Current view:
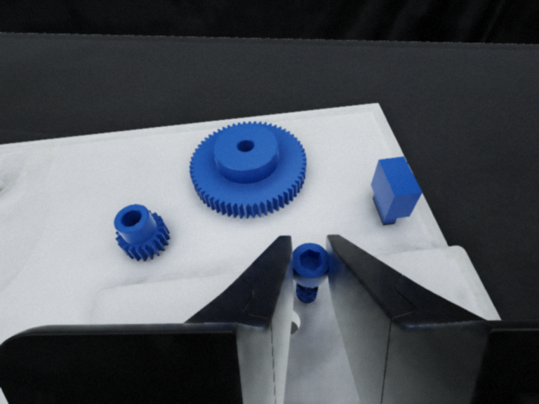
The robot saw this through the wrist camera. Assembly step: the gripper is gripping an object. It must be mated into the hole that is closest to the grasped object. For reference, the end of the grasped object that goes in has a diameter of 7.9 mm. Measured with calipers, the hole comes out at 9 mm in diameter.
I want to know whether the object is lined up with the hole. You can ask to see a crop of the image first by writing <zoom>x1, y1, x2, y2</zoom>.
<zoom>270, 250, 380, 360</zoom>
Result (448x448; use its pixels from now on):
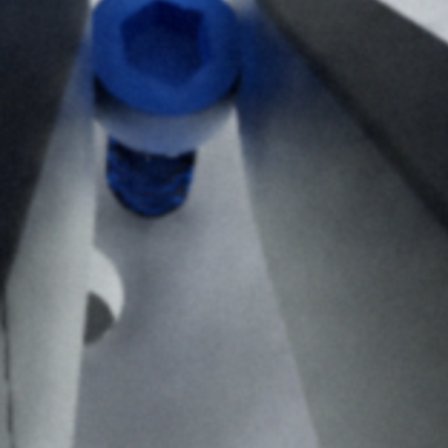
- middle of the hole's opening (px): [71, 292]
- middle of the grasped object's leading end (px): [148, 176]
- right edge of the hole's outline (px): [122, 297]
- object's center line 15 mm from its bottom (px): [156, 109]
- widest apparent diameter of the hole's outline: 103 px
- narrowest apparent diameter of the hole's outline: 99 px
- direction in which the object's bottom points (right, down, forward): [0.05, 0.60, 0.80]
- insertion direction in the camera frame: [0.05, 0.59, 0.81]
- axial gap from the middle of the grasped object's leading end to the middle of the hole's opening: 1.7 mm
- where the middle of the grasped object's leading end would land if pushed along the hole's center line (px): [147, 182]
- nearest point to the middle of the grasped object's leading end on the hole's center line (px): [71, 287]
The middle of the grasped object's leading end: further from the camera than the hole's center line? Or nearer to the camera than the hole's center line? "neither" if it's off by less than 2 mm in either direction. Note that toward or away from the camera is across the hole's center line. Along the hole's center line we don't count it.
further
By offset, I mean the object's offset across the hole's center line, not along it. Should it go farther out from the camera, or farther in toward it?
Farther in toward the camera, 10.8 mm.
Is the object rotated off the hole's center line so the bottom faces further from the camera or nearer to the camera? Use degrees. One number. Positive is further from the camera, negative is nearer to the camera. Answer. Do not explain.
-0.6
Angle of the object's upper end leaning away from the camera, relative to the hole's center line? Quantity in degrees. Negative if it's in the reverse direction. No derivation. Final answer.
0.6
